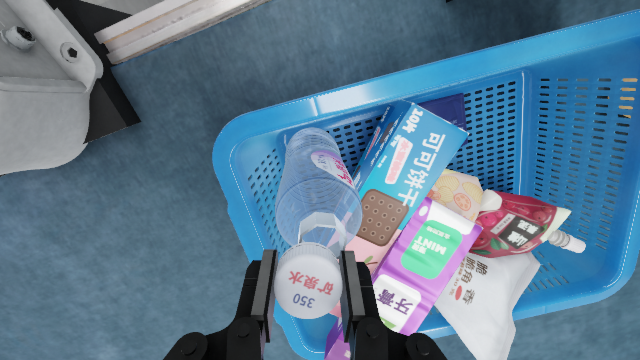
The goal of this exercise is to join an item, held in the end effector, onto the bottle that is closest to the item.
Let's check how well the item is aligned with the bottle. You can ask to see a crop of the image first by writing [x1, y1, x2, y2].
[200, 200, 350, 350]
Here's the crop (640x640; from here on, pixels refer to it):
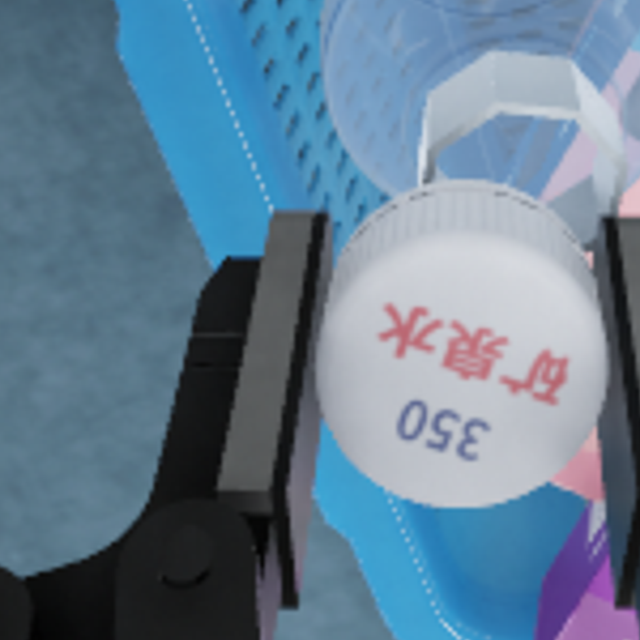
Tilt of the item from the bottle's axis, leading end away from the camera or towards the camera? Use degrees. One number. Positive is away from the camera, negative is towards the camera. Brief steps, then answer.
Leading end at (463, 307)
10 mm back along its center line: (462, 346)
If it were straight, that would be at (464, 366)
The difference has a component of 18.1 px towards the camera
At about 6.82 px/mm, that's 18.1 / 6.82 = 2.7 mm
Its tail end leans asin(2.7 / 10) = 16° that way, so its leading end points away from the camera
Answer: 16
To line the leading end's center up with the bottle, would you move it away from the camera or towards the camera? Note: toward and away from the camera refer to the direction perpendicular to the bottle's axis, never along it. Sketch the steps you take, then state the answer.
Leading end at (463, 307), bottle at (522, 193)
Gap along the axis ≈ 8.7 mm
Pushed straight on, it lands at (461, 261)
Its miss has a component of 63.6 px away from the camera
Scale that way ≈ 6.44 px/mm
Offset = 63.6 / 6.44 = 9.9 mm
Answer: towards
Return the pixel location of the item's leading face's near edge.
(454, 178)
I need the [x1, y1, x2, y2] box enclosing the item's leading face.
[329, 178, 596, 432]
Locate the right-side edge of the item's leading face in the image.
(596, 297)
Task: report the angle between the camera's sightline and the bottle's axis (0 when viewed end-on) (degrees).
36
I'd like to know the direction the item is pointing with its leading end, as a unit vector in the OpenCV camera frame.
[-0.04, -0.12, 0.99]
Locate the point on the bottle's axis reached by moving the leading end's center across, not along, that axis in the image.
(526, 236)
